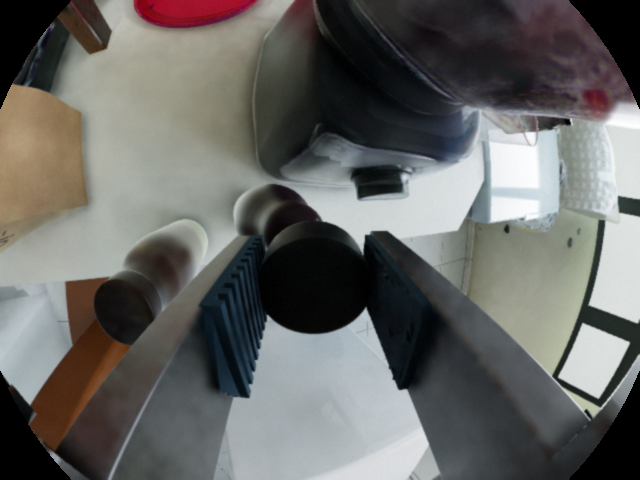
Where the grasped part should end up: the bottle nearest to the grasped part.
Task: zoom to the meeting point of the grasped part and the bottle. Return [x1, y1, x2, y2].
[230, 180, 410, 360]
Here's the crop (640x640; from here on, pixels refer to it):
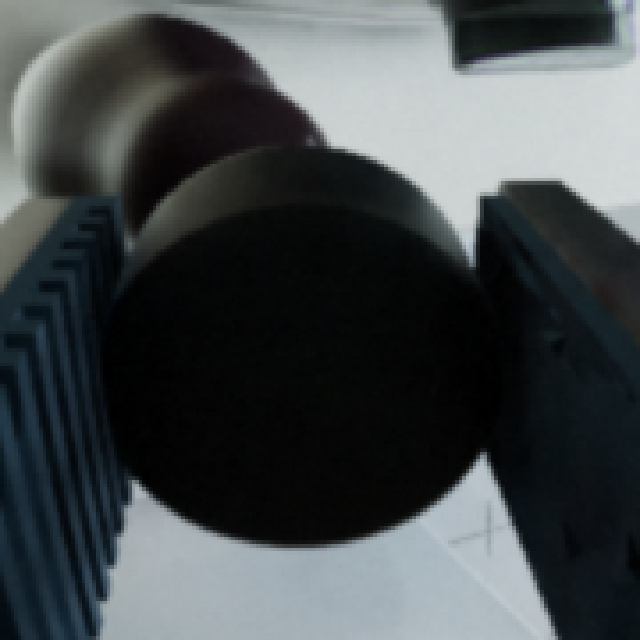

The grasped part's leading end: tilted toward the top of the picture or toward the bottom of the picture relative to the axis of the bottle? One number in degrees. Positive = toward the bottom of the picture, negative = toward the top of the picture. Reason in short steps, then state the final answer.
Leading end at (297, 309)
10 mm back along its center line: (300, 370)
If it were straight, that would be at (339, 343)
The difference has a component of 24.9 px toward the bottom of the picture
At about 11.79 px/mm, that's 24.9 / 11.79 = 2.1 mm
Its tail end leans asin(2.1 / 10) = 12° that way, so its leading end points toward the top of the picture
Final answer: -12

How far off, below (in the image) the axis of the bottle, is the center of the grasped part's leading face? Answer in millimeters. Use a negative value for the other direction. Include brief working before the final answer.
Leading end at (297, 309), bottle at (246, 197)
Gap along the axis ≈ 23.1 mm
Pushed straight on, it lands at (229, 254)
Its miss has a component of 55.5 px toward the bottom of the picture
Scale that way ≈ 8.57 px/mm
Offset = 55.5 / 8.57 = 6.5 mm
Final answer: +6.5

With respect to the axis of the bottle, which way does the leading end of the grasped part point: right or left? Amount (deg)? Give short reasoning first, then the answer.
Leading end at (297, 309)
10 mm back along its center line: (300, 370)
If it were straight, that would be at (339, 343)
The difference has a component of 36.6 px left
At about 11.87 px/mm, that's 36.6 / 11.87 = 3.1 mm
Its tail end leans asin(3.1 / 10) = 18° that way, so its leading end points right
Final answer: Right, 18°
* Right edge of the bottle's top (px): (333, 192)
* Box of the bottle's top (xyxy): [155, 105, 332, 287]
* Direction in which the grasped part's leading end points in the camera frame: [-0.05, -0.38, 0.92]
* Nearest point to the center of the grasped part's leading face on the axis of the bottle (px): (319, 237)
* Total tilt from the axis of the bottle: 22°
